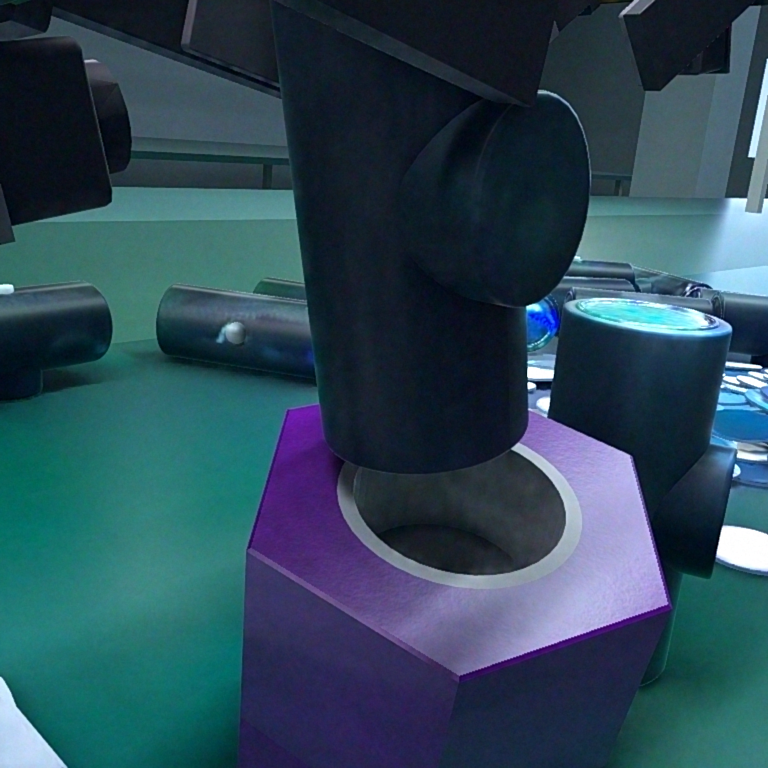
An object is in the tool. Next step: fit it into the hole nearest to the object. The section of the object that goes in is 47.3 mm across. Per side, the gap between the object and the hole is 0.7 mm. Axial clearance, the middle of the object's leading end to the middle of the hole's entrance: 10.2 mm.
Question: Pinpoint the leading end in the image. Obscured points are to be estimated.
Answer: [425, 428]
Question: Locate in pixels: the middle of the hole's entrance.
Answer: [459, 496]
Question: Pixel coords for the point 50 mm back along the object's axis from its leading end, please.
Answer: [410, 214]
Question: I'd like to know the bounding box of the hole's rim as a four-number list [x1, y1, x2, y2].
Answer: [353, 431, 566, 575]
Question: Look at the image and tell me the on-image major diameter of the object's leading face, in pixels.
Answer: 204 px
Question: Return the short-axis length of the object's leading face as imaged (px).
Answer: 93 px
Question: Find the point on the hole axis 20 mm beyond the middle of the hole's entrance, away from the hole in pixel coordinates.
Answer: [474, 426]
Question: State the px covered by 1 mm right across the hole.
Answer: 4.4
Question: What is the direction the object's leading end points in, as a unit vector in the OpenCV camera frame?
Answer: [0.08, 0.91, 0.41]
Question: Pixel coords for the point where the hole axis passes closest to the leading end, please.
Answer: [467, 461]
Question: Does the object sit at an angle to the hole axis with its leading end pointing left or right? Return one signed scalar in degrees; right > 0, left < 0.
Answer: 13
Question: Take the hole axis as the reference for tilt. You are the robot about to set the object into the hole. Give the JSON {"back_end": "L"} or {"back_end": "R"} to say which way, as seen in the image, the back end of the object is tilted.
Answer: {"back_end": "L"}
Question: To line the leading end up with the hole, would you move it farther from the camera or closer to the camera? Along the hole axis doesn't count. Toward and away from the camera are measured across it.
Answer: closer
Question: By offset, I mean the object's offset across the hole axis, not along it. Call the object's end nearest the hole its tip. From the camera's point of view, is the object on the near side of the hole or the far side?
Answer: The far side.
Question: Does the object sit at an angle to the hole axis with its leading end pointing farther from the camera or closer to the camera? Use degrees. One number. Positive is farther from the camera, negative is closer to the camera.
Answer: -8
